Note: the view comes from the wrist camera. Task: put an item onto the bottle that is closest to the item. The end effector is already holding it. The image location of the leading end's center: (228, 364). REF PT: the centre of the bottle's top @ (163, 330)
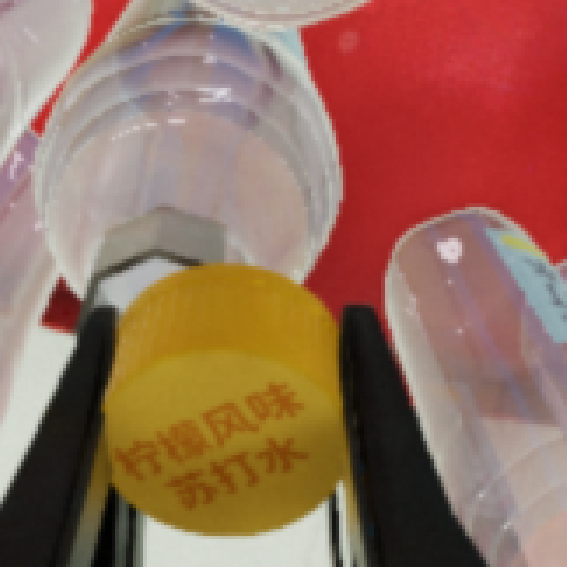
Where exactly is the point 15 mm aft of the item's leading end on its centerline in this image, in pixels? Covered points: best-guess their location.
(224, 433)
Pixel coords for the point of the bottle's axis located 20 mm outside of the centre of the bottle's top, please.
(151, 409)
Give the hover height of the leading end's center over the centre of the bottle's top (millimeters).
7.4 mm
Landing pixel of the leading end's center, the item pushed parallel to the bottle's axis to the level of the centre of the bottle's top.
(228, 337)
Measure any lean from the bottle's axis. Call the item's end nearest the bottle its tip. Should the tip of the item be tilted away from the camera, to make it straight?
Yes
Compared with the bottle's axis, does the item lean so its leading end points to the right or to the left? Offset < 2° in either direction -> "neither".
neither
